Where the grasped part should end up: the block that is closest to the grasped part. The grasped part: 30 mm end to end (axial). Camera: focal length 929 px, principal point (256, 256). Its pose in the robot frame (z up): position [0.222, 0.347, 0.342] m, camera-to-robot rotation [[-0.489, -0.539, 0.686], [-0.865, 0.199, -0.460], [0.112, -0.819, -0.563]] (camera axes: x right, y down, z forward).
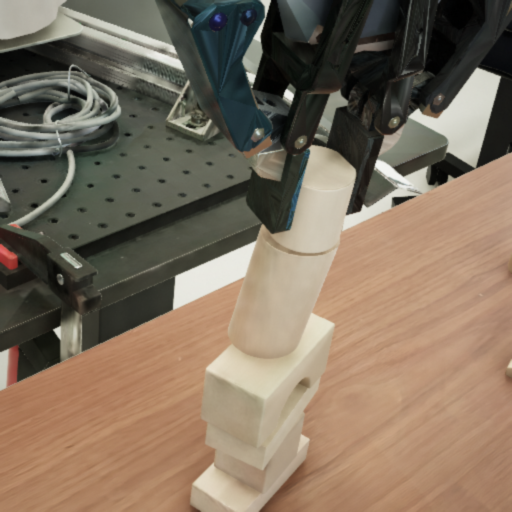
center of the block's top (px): (300, 233)
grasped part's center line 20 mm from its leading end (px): (313, 188)
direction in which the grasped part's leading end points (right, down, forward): [-0.15, 0.76, 0.64]
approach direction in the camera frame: [-0.11, 0.82, 0.56]
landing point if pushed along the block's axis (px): (302, 235)
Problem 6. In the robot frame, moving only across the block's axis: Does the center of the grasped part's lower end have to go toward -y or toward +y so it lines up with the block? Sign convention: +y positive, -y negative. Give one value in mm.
-0.3
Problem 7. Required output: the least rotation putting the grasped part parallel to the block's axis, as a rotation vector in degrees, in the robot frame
[1, 6, 0]
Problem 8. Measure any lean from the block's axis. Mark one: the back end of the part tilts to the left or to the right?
right
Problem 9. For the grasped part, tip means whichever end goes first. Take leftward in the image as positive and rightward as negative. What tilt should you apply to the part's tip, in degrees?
-3°
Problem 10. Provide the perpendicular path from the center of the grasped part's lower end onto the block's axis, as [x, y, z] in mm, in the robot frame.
[1.8, -0.3, 0.0]
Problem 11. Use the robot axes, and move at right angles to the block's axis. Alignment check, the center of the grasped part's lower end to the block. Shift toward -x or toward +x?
+x
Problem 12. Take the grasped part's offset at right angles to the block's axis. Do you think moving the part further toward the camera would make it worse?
Yes
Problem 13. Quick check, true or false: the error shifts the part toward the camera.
True
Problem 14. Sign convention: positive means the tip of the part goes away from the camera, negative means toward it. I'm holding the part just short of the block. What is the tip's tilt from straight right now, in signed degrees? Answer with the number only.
5
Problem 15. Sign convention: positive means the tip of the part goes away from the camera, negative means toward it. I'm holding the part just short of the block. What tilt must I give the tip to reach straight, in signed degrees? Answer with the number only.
-5
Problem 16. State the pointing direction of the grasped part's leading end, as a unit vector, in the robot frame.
[0.11, -0.01, -0.99]
